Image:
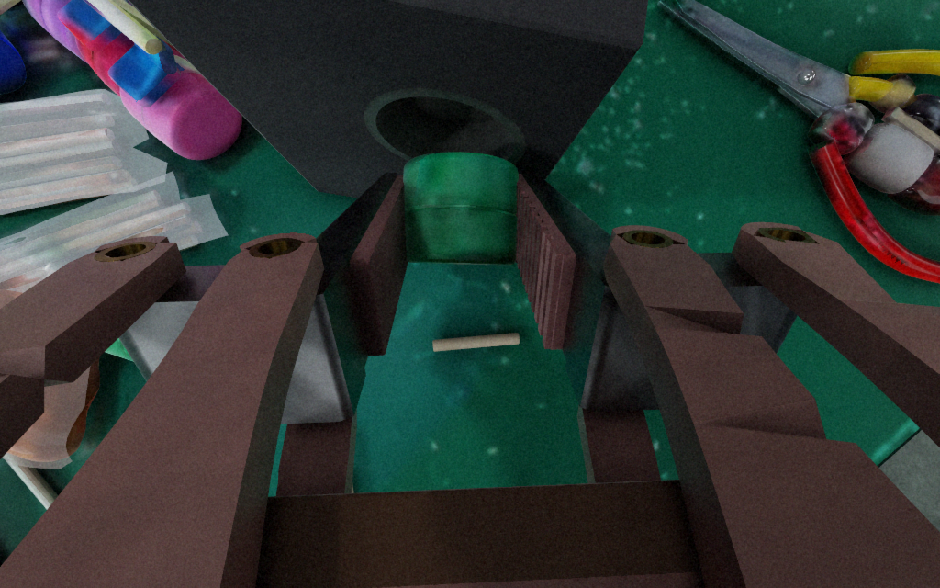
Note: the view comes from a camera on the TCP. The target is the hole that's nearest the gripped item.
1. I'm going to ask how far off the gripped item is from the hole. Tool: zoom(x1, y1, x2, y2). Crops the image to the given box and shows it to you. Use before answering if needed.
zoom(320, 40, 600, 320)
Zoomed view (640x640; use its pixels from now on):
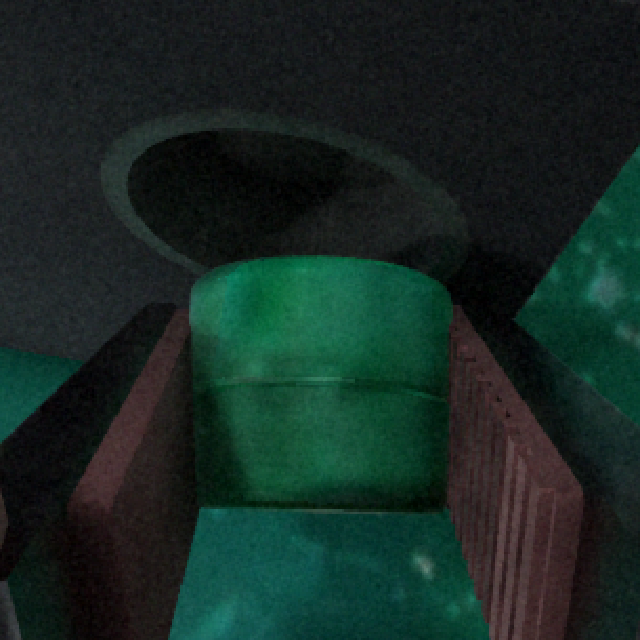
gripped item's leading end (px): [322, 292]
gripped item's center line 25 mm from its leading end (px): [317, 499]
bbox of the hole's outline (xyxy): [127, 129, 444, 297]
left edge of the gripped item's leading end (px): [191, 285]
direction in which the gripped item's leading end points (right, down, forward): [0.02, -1.00, -0.07]
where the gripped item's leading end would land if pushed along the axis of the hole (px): [329, 245]
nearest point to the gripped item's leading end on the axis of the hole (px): [279, 275]

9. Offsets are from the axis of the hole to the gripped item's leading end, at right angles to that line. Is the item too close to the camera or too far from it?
Too far

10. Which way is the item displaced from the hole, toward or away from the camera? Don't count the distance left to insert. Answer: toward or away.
away

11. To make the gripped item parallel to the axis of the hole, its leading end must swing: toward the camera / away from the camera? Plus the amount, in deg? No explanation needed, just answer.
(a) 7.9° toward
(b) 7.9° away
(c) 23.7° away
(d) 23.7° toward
b

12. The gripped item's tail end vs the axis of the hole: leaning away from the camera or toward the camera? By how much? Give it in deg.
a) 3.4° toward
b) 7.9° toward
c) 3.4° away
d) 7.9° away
d

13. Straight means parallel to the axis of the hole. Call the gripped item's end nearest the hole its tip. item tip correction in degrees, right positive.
8.1

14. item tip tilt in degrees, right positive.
-8.1

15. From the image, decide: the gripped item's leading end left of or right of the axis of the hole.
right
